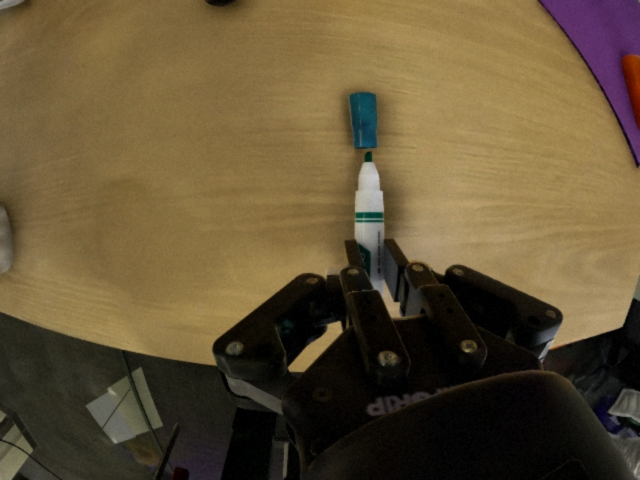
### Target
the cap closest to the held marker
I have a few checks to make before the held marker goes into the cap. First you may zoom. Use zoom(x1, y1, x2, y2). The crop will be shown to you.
zoom(330, 120, 430, 220)
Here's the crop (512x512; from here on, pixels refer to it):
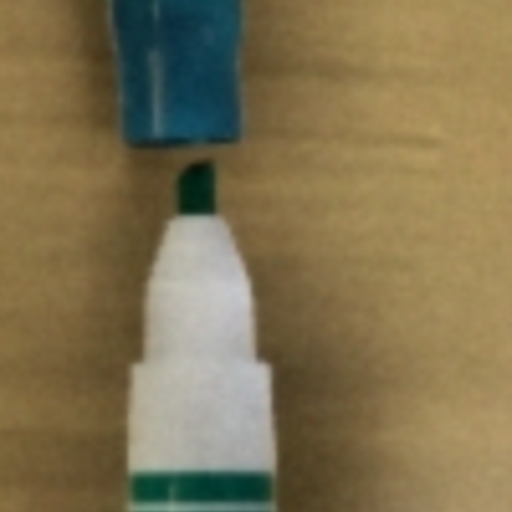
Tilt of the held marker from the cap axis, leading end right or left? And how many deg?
Right, 1°
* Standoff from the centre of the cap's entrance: 2 mm
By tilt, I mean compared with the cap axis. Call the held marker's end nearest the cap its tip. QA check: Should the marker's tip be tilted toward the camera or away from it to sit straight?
The tip should be tilted 10° toward the camera.
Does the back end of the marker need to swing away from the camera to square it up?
Yes
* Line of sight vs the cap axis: 86°
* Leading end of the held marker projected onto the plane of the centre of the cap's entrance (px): (197, 140)
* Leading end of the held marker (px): (198, 158)
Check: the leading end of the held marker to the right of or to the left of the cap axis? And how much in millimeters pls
Right, 2 mm
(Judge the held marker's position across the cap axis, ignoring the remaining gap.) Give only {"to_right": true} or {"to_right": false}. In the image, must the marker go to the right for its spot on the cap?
{"to_right": false}
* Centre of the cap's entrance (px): (183, 142)
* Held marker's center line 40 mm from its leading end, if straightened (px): (213, 495)
